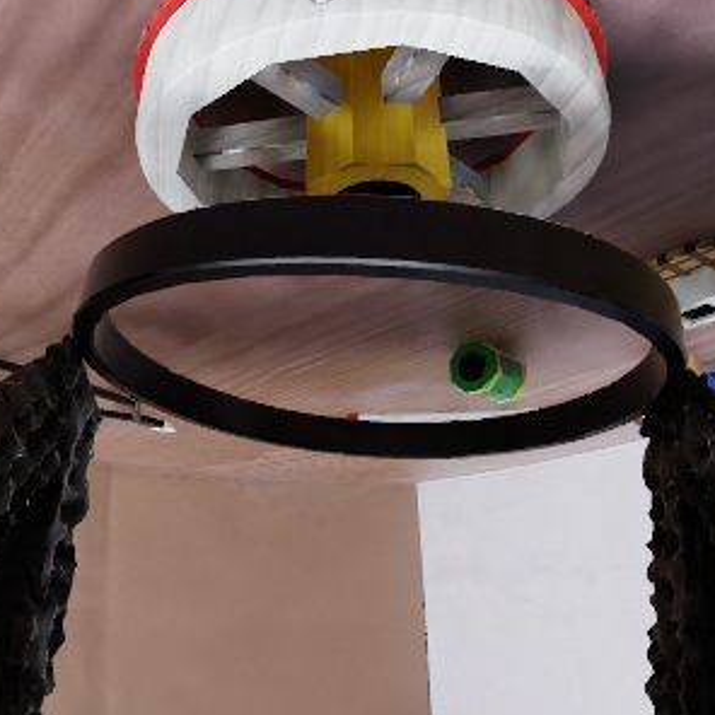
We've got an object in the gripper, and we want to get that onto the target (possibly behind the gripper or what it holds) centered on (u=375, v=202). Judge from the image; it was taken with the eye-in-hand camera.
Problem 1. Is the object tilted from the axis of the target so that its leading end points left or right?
right
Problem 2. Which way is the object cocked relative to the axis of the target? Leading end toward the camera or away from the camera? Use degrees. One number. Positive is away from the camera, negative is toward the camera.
4.9
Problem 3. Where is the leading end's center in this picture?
(378, 354)
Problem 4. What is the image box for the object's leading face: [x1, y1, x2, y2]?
[85, 192, 679, 425]
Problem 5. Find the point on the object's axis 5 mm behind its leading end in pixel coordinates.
(376, 393)
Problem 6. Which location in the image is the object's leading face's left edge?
(104, 330)
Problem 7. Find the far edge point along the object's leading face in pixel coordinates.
(380, 424)
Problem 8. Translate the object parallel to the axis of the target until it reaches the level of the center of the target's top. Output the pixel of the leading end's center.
(371, 203)
